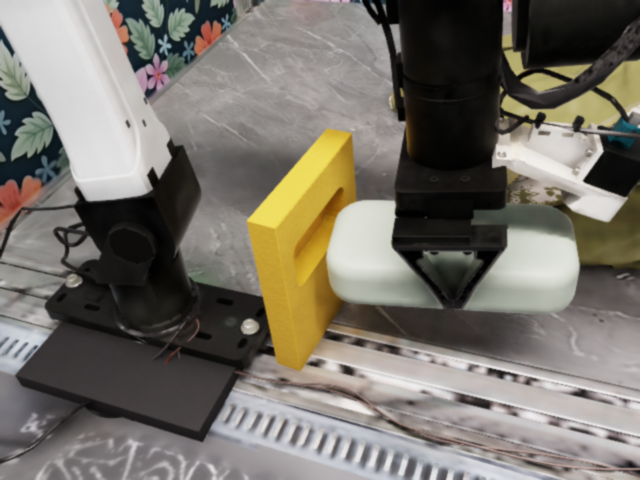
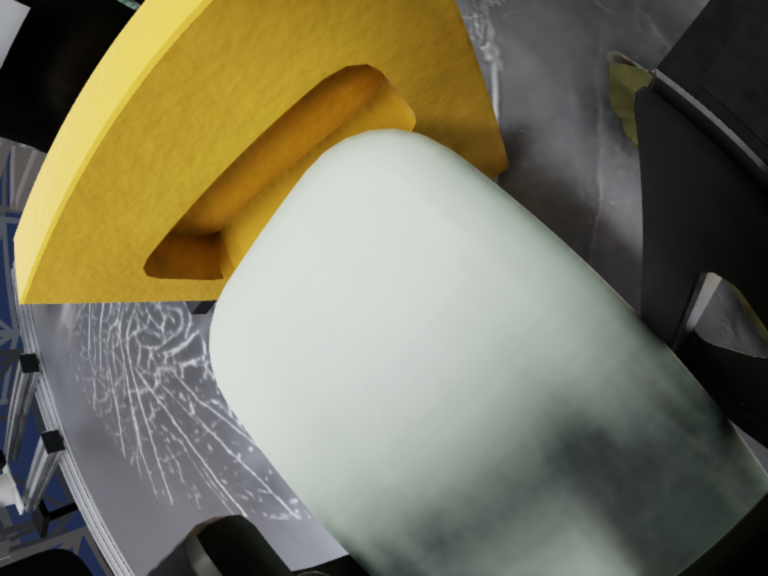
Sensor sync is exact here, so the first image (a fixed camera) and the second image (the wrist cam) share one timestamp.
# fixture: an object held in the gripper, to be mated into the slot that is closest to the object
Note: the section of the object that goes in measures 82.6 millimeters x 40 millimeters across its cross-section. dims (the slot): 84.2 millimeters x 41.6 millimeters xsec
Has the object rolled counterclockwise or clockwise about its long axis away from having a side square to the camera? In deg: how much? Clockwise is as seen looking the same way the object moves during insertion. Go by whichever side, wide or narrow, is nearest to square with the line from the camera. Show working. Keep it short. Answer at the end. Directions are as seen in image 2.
Across its leading end, its midline runs from (248, 302) to (354, 162)
Square to the camera, that would run from (230, 298) to (365, 176)
So it's rolled about 19° counterclockwise
Final answer: 19° counterclockwise

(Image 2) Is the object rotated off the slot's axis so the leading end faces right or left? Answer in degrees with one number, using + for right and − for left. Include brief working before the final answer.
Leading end at (296, 236)
50 mm back along its center line: (422, 371)
If it were straight, that would be at (382, 400)
The difference has a component of 46.3 px right
At about 4.11 px/mm, that's 46.3 / 4.11 = 11.3 mm
Its tail end leans asin(11.3 / 50) = 13° that way, so its leading end points left
Final answer: -13

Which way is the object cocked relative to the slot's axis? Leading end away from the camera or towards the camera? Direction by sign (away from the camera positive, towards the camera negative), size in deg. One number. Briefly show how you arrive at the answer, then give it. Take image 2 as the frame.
If it were straight, the object would be seen about 65° from end-on
It's seen about 57° from end-on
Its tail end leans 65 - 57 = 8° towards the camera, so its leading end points away from the camera
Final answer: 8

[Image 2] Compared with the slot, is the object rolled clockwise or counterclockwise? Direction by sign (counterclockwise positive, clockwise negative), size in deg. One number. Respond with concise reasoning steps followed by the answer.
Across its leading end, its midline runs from (248, 302) to (354, 162)
Matched to the slot, that would run from (249, 302) to (354, 162)
So it's rolled about 1° clockwise
Final answer: -1

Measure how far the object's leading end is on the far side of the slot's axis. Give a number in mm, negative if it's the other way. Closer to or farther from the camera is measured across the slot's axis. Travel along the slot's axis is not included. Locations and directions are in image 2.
8.5

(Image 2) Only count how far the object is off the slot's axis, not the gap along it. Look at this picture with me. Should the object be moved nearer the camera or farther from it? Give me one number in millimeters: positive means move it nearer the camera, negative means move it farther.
+8.5 mm

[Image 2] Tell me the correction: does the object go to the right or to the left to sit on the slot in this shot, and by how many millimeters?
To the left, 1.0 millimeters
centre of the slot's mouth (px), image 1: (321, 235)
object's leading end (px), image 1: (332, 248)
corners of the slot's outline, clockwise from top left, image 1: (343, 182), (346, 222), (298, 291), (292, 249)
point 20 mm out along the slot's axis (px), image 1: (345, 241)
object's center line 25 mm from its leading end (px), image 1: (365, 250)
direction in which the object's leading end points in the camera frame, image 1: [-0.97, -0.04, 0.22]
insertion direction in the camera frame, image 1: [-0.89, -0.24, 0.39]
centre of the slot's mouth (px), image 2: (273, 195)
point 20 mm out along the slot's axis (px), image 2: (303, 257)
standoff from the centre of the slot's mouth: 10.0 mm
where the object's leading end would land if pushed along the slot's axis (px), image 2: (283, 208)
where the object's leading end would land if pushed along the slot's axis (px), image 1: (320, 245)

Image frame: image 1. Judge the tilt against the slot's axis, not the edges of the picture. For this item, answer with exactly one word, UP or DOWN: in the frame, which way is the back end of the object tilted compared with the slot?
UP

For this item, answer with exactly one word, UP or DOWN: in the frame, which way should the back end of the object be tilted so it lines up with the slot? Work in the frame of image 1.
DOWN

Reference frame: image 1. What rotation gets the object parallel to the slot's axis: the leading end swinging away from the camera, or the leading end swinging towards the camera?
away

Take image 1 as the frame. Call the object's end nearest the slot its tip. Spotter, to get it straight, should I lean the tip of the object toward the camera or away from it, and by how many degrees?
Away from the camera, 10°
